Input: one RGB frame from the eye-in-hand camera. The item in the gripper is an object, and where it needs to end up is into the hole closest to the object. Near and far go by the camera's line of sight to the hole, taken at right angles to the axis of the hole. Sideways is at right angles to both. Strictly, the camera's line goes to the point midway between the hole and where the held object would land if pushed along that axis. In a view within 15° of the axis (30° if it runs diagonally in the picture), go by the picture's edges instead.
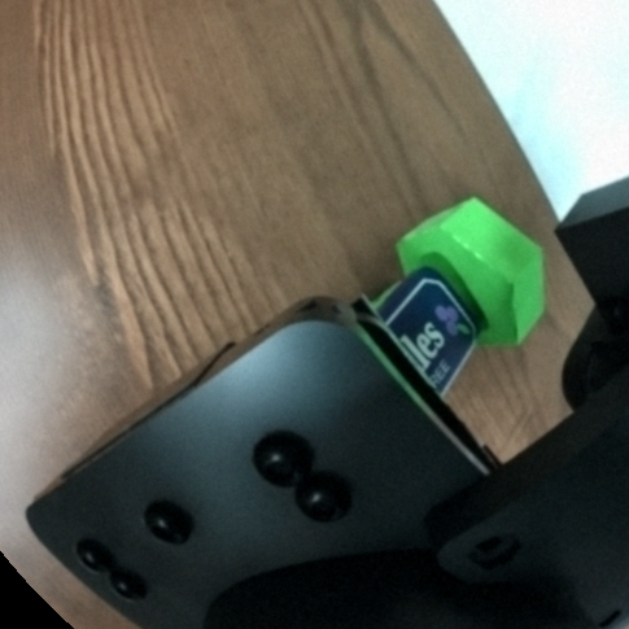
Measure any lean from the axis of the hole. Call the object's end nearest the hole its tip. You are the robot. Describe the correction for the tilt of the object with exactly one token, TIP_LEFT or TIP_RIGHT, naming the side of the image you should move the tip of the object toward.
TIP_RIGHT

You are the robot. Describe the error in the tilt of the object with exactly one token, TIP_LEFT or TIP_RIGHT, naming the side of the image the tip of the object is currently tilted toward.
TIP_LEFT

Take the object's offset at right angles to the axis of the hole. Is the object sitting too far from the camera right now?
Yes

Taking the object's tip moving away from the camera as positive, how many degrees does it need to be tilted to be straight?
-8°

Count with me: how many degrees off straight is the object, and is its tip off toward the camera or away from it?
8 degrees, away from the camera.

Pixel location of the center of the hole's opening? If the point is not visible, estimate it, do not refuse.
x=454, y=293

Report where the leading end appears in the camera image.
x=445, y=304

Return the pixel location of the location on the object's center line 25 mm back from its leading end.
x=415, y=344

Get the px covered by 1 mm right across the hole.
2.3

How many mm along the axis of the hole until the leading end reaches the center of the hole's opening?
3.4 mm

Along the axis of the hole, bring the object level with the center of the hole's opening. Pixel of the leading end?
x=450, y=299

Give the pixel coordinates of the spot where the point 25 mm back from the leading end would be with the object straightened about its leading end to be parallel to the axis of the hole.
x=406, y=341
